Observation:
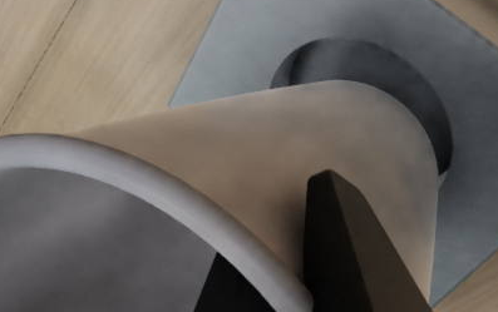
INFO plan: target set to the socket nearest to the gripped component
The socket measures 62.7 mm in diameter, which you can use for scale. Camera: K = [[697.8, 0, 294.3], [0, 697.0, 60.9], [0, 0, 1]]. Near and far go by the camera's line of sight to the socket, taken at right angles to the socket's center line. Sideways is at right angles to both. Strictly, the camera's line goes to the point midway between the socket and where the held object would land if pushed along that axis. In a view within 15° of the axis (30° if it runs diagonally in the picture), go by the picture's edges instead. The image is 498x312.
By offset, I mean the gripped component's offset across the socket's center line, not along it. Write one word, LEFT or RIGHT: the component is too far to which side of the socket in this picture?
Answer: RIGHT
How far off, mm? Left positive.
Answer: -6.1 mm
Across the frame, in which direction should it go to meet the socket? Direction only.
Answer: left
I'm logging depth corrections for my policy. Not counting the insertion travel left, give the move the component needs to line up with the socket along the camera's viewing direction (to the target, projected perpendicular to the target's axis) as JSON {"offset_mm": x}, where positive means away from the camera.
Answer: {"offset_mm": -6.5}
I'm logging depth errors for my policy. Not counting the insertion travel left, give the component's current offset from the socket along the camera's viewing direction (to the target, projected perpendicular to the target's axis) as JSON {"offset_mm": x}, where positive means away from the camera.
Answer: {"offset_mm": 6.5}
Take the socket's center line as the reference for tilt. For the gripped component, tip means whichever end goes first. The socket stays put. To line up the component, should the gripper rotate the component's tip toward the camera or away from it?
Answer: Rotate the tip 9° toward the camera.
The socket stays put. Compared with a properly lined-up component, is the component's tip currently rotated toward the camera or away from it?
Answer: The tip is rotated 9° away from the camera.
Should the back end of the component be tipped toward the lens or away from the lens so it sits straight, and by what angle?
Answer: Away from the lens, 9°
